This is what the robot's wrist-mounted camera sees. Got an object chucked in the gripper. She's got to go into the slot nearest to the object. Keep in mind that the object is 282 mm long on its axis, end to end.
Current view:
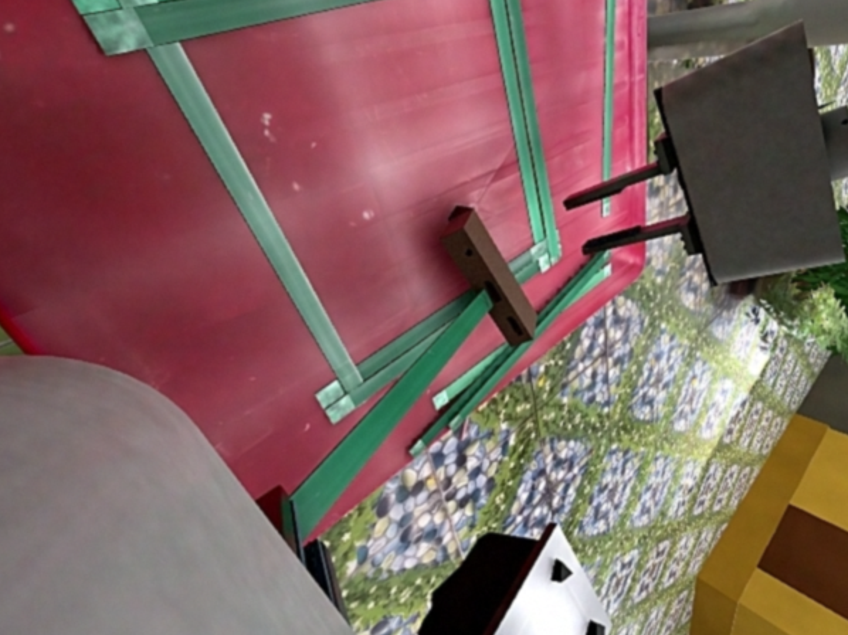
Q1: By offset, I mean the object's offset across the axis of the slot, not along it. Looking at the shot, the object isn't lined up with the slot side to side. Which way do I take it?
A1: Right

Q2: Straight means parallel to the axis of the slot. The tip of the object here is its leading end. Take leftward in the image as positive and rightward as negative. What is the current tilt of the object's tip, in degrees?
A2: -10°

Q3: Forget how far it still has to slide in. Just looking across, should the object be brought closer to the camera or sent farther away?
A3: closer

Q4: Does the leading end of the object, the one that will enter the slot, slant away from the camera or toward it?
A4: away
